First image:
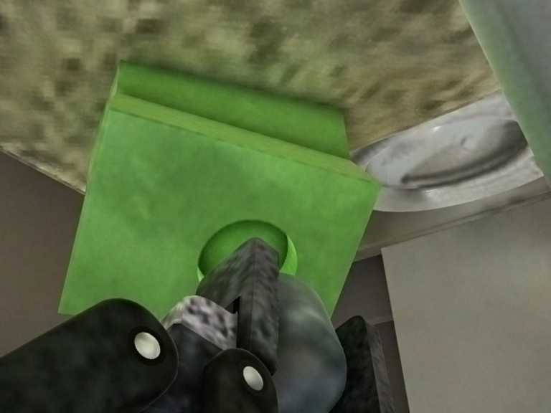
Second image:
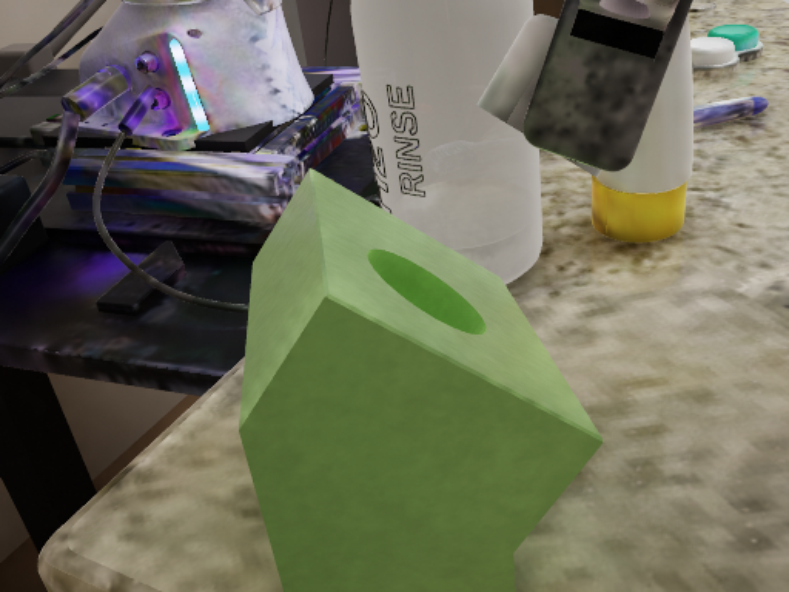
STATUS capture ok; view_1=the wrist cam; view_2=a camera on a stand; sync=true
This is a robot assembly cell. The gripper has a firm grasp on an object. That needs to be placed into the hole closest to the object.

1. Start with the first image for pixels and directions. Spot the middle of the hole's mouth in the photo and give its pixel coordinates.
(248,266)

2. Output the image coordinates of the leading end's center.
(266,326)

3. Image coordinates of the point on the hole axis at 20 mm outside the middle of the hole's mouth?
(258,295)

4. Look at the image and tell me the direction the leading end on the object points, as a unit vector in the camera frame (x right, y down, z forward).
[-0.13, -0.34, 0.93]

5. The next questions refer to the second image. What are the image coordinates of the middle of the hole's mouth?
(427,290)

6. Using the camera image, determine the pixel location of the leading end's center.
(536,141)

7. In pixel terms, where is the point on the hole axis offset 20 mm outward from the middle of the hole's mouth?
(476,218)

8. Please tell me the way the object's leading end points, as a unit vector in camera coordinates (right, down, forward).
[-0.50, 0.83, 0.24]

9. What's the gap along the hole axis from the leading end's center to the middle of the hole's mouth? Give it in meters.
0.0410 m

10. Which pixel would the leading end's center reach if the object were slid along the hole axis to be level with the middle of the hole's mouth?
(433,291)

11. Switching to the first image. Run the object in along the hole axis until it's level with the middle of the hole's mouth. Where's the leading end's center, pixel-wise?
(243,259)

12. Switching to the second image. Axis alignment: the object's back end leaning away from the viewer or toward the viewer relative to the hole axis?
Away

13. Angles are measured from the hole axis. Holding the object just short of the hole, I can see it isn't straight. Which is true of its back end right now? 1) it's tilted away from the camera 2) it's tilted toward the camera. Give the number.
1

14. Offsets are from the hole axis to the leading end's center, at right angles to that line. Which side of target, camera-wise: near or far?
Far.

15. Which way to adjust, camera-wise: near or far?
Near.

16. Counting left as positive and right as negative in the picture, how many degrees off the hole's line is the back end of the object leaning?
3°

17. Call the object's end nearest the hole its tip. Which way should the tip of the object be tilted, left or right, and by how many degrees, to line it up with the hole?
Left, 3 degrees

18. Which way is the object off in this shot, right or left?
It's off to the right.

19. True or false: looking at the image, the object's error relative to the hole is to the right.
True
